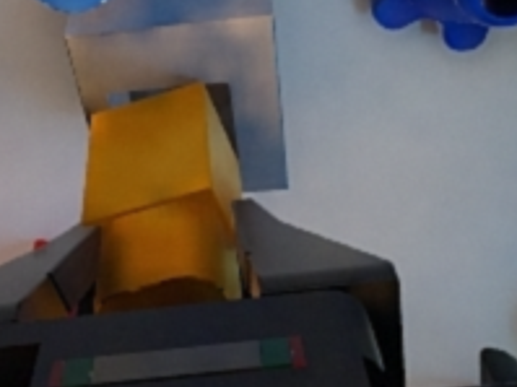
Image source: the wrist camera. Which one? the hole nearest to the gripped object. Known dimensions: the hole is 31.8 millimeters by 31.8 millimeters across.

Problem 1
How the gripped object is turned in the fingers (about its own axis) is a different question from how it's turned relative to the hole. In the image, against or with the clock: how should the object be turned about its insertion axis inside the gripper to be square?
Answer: with the clock

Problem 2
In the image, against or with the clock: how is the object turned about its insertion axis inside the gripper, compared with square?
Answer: against the clock

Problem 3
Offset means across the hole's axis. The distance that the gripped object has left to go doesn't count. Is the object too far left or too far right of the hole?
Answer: left

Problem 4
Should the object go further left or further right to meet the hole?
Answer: right

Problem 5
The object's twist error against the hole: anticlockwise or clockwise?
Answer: The twist error is anticlockwise.

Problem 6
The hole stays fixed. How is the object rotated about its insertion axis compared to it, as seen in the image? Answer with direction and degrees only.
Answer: counterclockwise 12 degrees

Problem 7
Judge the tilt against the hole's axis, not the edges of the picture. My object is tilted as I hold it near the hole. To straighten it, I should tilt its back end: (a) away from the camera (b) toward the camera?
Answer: a

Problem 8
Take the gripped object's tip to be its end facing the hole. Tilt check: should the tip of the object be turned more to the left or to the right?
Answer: right

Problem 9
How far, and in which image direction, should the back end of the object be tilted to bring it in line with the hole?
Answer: 2° to the left

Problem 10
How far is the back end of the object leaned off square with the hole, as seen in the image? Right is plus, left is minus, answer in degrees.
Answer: 2°
